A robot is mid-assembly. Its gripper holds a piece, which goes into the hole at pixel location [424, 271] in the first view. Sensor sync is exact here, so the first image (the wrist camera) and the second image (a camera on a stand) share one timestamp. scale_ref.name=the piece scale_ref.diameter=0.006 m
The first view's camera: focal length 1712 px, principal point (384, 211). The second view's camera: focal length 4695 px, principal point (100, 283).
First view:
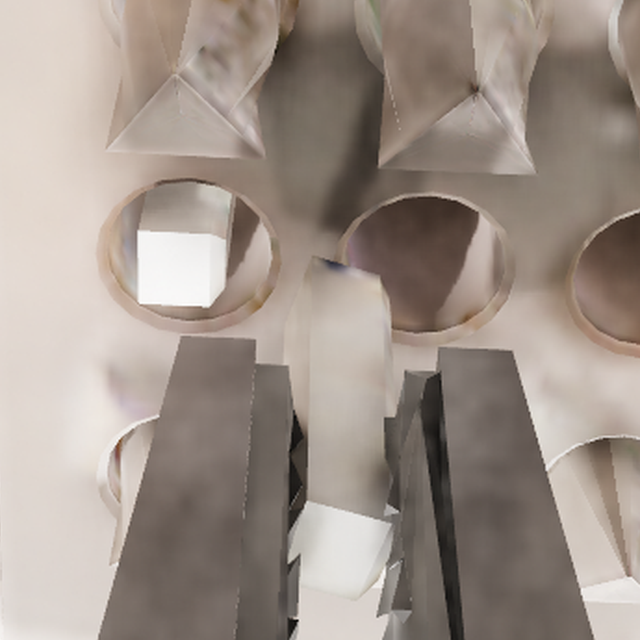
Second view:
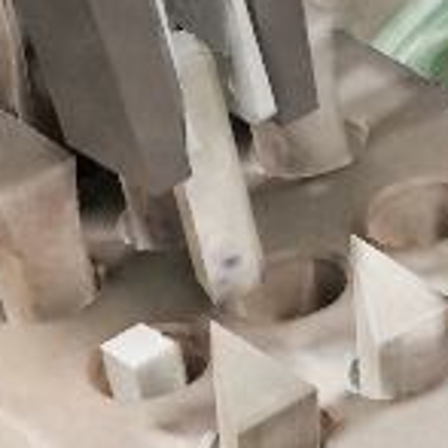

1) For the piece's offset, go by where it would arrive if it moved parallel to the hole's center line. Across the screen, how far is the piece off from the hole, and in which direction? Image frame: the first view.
6 mm to the left

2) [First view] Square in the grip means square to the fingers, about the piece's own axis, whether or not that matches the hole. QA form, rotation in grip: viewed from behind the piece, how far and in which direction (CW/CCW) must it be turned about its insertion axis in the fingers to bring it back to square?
16° CCW
